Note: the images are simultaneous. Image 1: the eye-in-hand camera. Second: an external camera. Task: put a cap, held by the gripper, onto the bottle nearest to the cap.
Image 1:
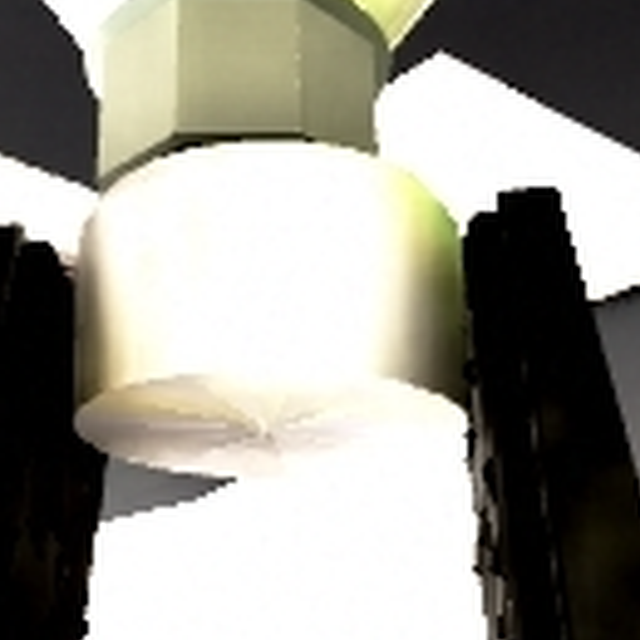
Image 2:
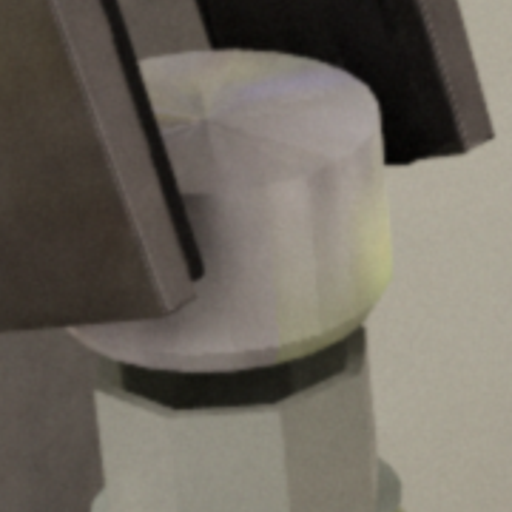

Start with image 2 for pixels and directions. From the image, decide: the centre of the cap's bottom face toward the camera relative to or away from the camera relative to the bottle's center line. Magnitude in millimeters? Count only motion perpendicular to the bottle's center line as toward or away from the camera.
Away, 4.1 mm
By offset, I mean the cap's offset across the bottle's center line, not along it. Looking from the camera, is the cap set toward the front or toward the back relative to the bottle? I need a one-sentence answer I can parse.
It is set toward the back.
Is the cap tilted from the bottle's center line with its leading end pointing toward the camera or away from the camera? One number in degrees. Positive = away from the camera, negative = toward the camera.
+2.9
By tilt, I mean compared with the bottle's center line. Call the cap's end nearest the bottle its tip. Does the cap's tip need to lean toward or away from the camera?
It needs to lean toward the camera.
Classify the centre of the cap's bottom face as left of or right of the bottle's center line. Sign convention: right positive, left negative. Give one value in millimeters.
-0.4
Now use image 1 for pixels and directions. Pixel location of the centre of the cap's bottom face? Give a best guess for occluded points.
[269, 223]
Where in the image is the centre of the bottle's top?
[239, 206]
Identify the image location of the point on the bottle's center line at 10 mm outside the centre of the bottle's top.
[239, 320]
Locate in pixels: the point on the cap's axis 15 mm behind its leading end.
[269, 412]
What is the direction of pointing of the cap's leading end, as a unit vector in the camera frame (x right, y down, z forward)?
[0.01, -0.92, 0.40]
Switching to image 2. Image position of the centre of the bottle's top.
[230, 357]
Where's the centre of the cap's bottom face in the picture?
[218, 299]
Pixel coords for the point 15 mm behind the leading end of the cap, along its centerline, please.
[207, 135]
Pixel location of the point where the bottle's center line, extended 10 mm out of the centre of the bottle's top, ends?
[218, 245]
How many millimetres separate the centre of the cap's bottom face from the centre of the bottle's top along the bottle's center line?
3.4 mm
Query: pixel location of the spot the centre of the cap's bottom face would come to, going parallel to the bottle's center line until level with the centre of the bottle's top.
[222, 337]
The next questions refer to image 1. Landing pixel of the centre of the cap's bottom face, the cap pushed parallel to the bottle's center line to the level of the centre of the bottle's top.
[268, 184]
